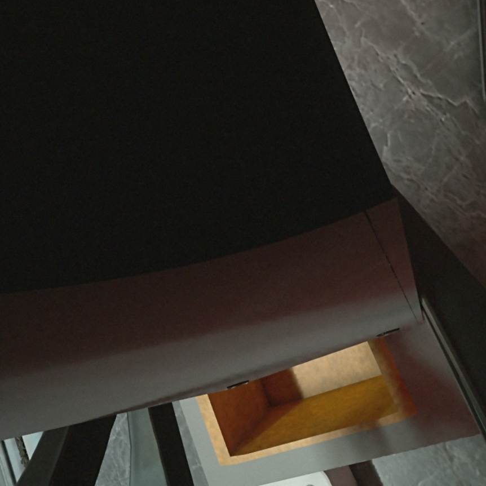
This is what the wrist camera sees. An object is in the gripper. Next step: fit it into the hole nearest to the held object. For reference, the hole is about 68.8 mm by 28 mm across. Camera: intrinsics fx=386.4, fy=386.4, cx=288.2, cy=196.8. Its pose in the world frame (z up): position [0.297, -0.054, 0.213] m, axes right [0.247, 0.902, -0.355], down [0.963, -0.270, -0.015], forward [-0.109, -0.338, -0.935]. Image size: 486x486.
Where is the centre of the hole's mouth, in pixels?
(292, 398)
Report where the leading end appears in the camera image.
(307, 317)
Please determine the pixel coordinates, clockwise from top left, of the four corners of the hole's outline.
(204, 386), (362, 331), (399, 413), (230, 458)
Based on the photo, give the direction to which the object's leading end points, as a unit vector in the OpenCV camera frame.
[0.32, 0.34, 0.89]
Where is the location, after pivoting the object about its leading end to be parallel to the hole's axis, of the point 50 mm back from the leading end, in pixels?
(233, 383)
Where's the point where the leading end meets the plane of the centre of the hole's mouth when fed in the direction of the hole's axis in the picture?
(316, 309)
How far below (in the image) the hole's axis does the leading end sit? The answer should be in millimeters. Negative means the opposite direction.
-33
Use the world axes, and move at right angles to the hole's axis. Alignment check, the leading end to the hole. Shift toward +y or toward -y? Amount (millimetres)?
-y, 18 mm
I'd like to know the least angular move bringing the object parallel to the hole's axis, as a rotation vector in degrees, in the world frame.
[6, 18, 0]
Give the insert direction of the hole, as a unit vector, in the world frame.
[0.00, 0.00, -1.00]
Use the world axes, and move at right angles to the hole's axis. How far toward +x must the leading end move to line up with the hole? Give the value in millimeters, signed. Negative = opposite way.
29
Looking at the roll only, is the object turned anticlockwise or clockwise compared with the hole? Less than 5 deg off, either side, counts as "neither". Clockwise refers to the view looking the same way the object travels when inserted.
neither
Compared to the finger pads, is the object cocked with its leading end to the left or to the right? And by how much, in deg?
Left, 1 deg
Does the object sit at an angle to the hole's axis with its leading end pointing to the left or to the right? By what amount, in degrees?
Left, 1 deg
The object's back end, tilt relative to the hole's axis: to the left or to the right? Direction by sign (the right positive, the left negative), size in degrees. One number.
1
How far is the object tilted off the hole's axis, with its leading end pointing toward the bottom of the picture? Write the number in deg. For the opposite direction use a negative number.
19
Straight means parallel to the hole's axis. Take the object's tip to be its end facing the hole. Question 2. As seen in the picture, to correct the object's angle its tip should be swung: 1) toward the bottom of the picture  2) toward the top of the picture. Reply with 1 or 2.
2
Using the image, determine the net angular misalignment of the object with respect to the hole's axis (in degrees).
19 deg
